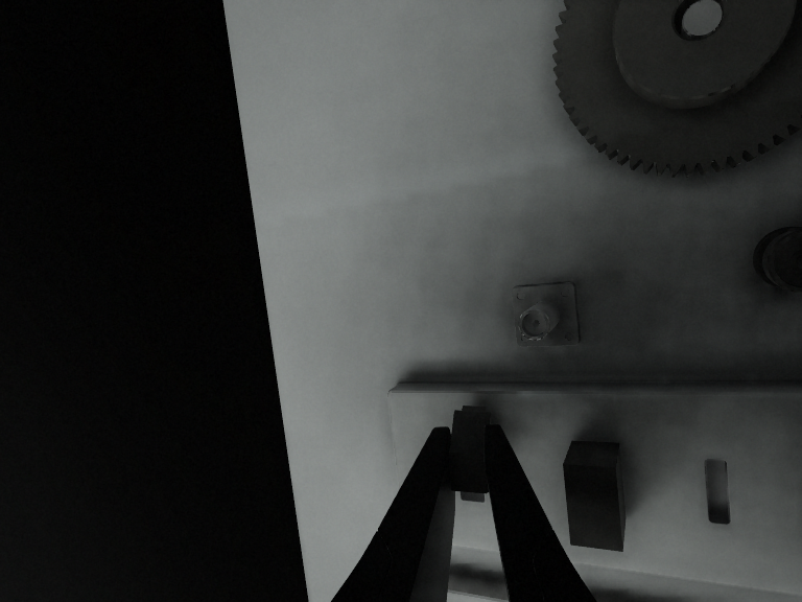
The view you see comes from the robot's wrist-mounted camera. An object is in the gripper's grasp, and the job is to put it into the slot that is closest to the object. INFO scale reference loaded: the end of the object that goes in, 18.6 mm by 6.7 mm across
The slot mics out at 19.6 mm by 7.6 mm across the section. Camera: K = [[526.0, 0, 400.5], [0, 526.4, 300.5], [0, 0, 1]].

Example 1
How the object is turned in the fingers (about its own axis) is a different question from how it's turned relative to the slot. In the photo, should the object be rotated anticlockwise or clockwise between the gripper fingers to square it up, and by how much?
It should be rotated 6.4° anticlockwise between the fingers.
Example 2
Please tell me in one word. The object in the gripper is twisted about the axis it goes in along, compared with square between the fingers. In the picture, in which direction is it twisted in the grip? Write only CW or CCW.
CW
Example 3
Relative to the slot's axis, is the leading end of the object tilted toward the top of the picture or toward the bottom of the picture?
Down
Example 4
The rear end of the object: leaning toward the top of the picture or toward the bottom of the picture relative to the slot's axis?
Up
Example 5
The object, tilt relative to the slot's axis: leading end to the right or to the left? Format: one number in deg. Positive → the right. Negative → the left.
-14.1
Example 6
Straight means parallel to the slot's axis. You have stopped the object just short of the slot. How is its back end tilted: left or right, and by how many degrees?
Right, 14.1°
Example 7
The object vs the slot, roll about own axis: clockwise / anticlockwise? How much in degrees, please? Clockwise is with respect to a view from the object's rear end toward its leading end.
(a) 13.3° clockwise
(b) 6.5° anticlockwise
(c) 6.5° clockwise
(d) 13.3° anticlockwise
c
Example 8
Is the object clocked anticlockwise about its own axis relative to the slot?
No
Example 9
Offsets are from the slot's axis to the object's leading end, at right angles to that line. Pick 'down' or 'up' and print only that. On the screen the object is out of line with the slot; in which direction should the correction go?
down
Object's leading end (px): [474, 437]
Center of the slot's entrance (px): [469, 470]
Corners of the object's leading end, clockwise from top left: [462, 405], [486, 406], [485, 468], [462, 467]
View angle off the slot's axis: 30.9°
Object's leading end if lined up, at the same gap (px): [466, 474]
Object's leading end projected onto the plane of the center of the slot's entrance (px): [477, 433]
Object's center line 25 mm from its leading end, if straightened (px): [443, 473]
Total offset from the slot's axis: 12.2 mm
